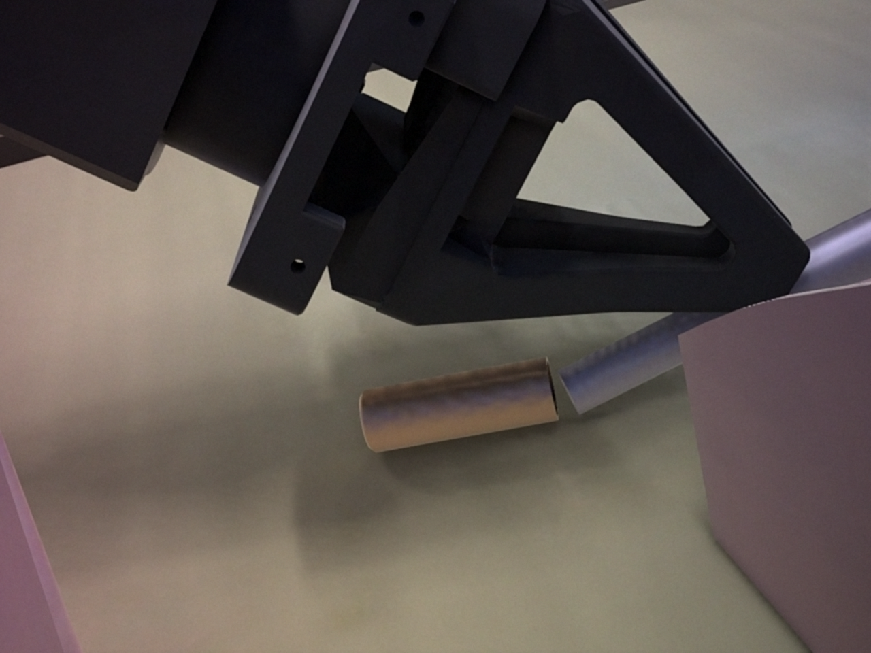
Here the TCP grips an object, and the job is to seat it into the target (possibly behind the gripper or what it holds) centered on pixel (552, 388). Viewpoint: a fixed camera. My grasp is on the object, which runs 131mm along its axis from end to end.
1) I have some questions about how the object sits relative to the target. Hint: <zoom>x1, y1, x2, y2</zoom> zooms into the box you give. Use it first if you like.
<zoom>490, 310, 670, 490</zoom>
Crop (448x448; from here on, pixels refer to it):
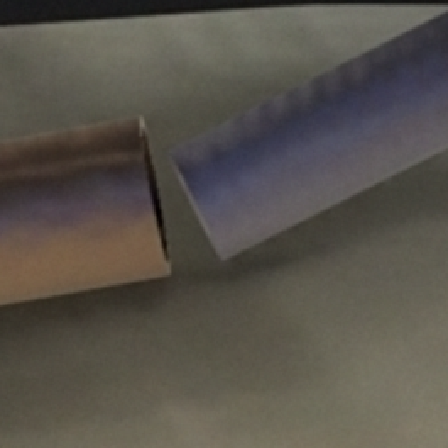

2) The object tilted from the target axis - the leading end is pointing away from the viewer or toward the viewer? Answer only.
Toward

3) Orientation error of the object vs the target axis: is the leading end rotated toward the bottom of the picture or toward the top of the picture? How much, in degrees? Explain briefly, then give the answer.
Leading end at (194, 206)
20 mm back along its center line: (414, 97)
If it were straight, that would be at (437, 162)
The difference has a component of 68.7 px toward the top of the picture
At about 12.36 px/mm, that's 68.7 / 12.36 = 5.6 mm
Its rear end leans asin(5.6 / 20) = 16° that way, so its leading end points toward the bottom of the picture
Answer: Down, 16°
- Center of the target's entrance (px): (155, 195)
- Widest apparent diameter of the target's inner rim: 139 px
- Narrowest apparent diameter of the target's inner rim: 8 px
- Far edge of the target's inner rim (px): (159, 194)
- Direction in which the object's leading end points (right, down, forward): [-0.90, 0.44, 0.02]
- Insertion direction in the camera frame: [-0.97, 0.18, 0.13]
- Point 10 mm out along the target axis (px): (276, 173)
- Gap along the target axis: 2.9 mm
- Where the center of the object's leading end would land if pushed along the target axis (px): (158, 212)
